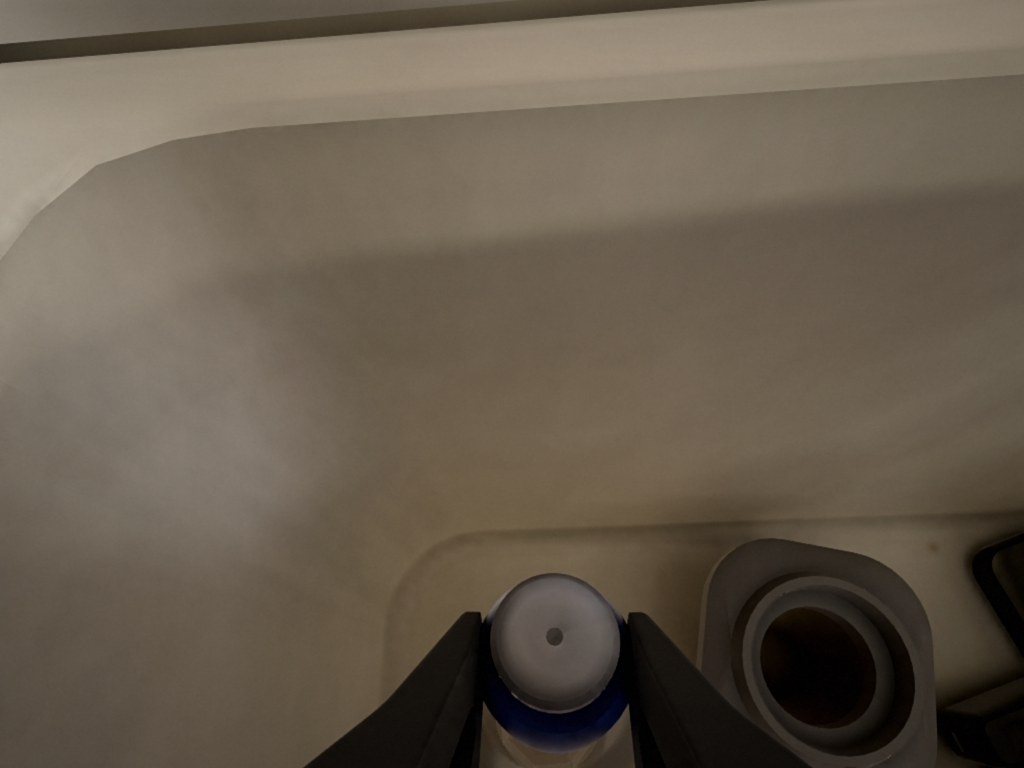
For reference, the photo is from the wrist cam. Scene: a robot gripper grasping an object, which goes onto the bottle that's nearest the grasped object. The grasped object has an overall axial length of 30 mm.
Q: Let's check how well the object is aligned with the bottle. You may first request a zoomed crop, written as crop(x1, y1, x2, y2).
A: crop(450, 468, 750, 768)
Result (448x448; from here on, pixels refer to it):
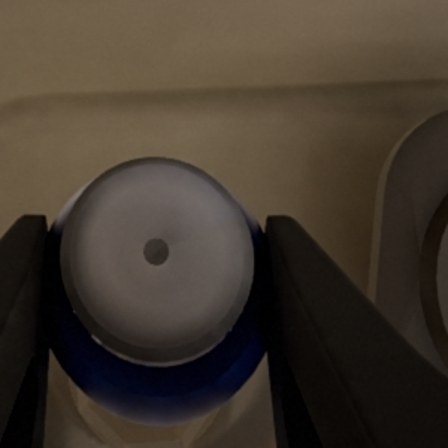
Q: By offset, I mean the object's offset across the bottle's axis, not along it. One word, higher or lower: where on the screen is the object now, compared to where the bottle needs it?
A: higher
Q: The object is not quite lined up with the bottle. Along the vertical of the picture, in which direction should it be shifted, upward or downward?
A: Downward
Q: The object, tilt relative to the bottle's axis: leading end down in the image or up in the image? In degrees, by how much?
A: down, 9.6°
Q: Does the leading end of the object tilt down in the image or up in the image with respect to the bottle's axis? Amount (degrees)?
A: down, 9.6°
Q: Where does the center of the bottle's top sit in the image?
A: (146, 372)
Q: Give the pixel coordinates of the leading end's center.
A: (156, 300)
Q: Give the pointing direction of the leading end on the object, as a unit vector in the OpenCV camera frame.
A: [0.06, 0.53, 0.84]
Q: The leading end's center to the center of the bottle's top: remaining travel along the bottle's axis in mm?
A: Hard to tell when looking along the axis: probably 11 to 27 mm. A look from the side would help.
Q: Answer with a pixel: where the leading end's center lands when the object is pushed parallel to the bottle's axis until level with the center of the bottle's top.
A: (156, 295)
